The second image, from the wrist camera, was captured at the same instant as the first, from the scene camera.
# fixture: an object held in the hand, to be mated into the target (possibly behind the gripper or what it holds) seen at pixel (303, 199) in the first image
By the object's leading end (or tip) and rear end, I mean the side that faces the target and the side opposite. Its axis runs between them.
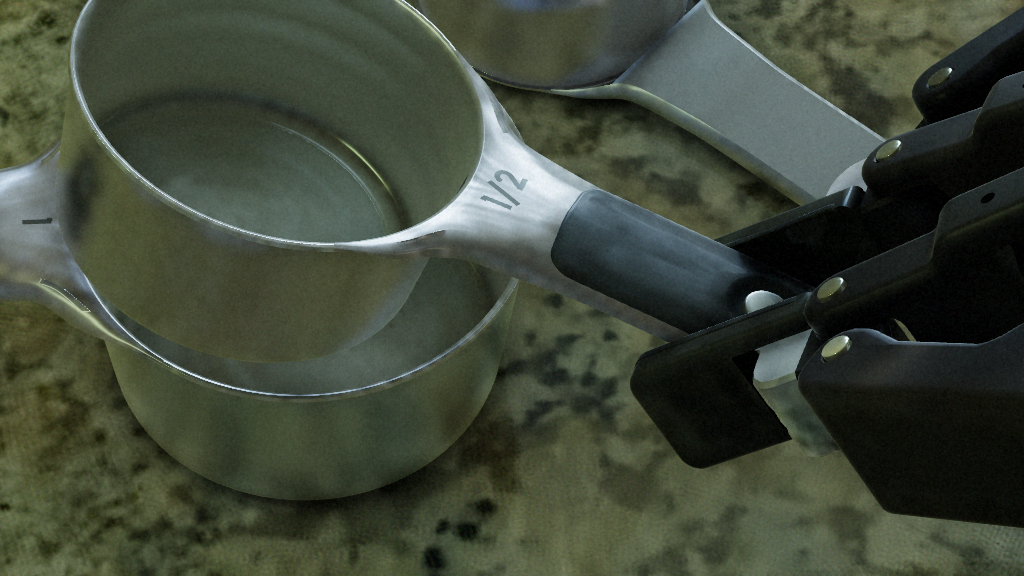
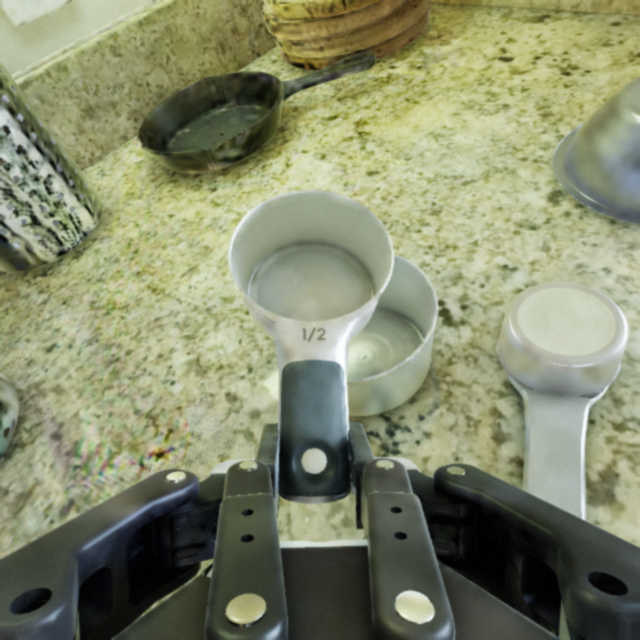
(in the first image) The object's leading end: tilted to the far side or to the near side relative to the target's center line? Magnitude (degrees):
8 degrees to the near side
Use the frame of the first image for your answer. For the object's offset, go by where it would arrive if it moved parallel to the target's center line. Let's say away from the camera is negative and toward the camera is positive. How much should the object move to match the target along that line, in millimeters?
-13.9 mm
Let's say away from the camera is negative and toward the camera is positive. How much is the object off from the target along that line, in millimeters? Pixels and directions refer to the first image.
+13.9 mm
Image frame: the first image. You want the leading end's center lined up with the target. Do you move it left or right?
right
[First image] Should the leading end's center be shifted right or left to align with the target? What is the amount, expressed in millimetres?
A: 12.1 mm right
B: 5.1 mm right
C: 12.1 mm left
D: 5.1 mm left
A
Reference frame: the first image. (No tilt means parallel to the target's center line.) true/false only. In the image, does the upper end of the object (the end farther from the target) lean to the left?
false
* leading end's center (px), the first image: (237, 227)
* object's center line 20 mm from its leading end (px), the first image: (263, 148)
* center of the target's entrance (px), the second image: (350, 308)
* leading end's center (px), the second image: (311, 292)
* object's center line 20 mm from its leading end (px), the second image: (311, 270)
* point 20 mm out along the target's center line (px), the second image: (343, 282)
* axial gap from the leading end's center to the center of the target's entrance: 11.9 mm
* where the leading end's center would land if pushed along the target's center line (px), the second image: (316, 307)
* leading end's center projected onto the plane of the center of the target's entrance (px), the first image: (239, 265)
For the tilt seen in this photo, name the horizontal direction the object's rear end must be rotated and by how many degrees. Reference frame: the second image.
Left, 11°
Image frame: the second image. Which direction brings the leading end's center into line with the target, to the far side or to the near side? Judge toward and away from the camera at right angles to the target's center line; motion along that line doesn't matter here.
near side
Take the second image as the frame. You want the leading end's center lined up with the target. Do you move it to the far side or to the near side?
near side
